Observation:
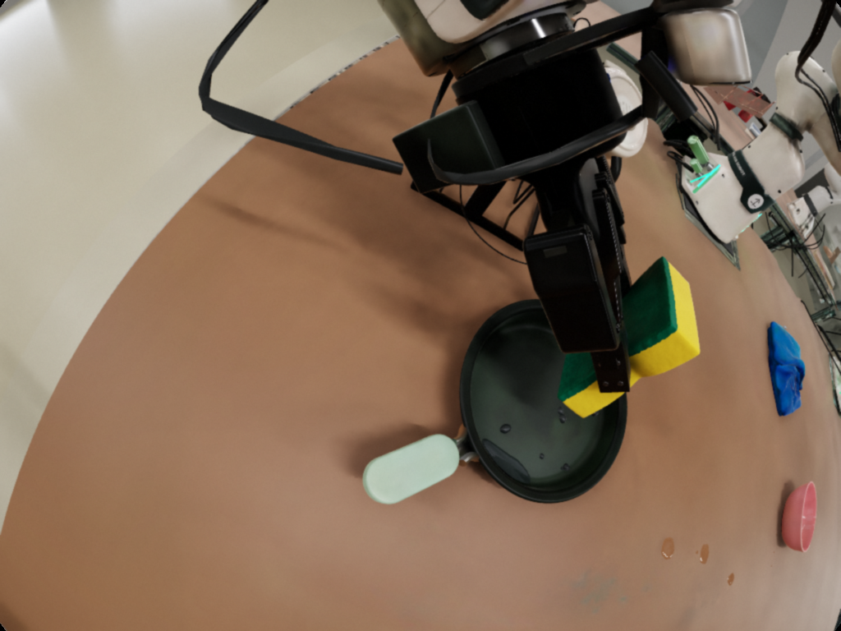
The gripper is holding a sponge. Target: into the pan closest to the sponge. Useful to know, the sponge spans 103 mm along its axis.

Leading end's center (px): x=577, y=370
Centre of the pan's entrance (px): x=557, y=397
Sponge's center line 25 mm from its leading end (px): x=599, y=355
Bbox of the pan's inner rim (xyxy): [468, 306, 623, 495]
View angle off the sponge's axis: 52°
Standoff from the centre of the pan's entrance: 19 mm
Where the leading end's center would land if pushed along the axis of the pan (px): x=562, y=375
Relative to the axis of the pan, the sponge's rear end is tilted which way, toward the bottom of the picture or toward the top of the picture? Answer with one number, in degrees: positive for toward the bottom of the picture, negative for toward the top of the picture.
-9
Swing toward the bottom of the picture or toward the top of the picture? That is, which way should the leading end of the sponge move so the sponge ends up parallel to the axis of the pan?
Up
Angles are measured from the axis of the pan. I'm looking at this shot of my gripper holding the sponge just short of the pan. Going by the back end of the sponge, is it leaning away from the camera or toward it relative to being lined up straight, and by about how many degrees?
Away from the camera, 8°
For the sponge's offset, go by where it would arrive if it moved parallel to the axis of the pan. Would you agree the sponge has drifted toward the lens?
No
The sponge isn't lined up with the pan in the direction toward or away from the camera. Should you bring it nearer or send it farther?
Nearer
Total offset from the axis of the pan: 19 mm
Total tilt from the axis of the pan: 12°
